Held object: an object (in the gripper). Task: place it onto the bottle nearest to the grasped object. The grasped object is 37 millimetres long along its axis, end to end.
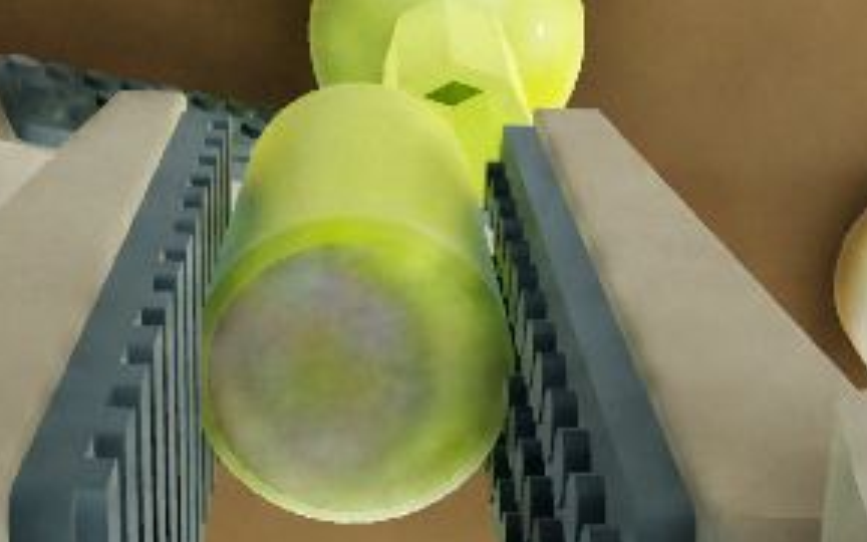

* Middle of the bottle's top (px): (457, 140)
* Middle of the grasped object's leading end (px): (358, 194)
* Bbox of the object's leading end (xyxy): [245, 80, 472, 301]
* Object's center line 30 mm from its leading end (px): (353, 337)
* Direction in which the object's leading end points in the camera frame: [-0.02, -0.42, 0.91]
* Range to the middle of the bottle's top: 13.4 cm
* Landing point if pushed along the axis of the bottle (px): (363, 137)
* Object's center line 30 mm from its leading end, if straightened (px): (346, 344)
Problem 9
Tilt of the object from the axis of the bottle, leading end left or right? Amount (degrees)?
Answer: Left, 0.8 degrees
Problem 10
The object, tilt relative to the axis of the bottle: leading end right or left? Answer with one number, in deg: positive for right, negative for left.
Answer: -0.8
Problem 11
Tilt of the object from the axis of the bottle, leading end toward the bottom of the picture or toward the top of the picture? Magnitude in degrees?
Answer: Down, 0.7 degrees
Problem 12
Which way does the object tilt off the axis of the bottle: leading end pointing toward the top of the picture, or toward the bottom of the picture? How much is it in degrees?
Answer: Down, 0.7 degrees
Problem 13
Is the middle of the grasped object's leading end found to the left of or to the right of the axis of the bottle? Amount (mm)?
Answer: Left, 7.8 mm
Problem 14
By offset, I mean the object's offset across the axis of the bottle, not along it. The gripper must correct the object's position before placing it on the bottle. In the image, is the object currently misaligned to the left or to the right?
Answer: To the left
